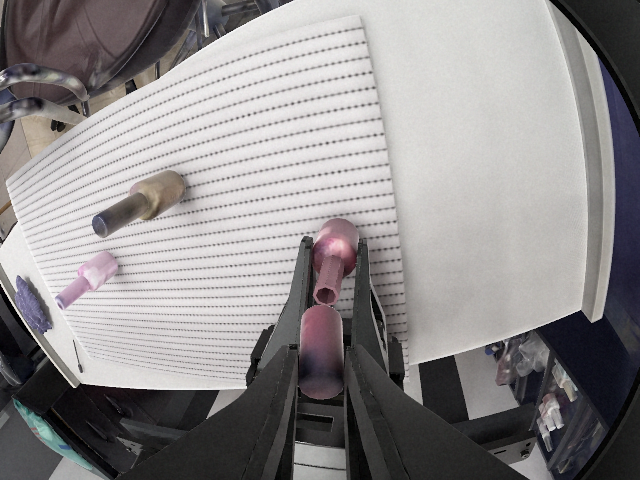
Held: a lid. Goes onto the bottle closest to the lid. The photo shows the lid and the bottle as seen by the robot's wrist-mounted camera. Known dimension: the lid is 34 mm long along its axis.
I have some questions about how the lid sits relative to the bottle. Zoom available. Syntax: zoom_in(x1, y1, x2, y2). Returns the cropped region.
zoom_in(220, 250, 390, 420)
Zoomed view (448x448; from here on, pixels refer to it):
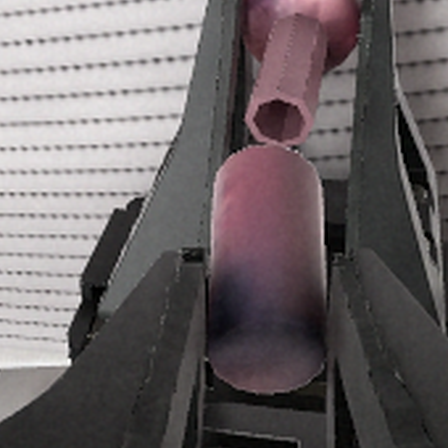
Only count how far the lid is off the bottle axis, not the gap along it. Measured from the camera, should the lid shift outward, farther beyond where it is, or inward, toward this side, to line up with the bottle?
Outward
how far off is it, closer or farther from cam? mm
closer, 4.9 mm
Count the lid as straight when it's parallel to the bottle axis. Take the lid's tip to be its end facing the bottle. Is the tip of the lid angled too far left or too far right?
Too far left
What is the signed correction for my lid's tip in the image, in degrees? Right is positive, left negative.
8°
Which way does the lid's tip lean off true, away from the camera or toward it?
Away
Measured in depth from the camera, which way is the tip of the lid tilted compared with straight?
Away from the camera
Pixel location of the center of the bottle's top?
(279, 121)
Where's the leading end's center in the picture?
(267, 186)
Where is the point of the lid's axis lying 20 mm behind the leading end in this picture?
(267, 280)
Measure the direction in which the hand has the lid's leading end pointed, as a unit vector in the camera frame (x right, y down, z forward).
[0.01, -0.39, 0.92]
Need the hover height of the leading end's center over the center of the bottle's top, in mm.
23.5 mm
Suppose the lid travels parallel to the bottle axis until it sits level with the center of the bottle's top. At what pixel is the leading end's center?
(286, 99)
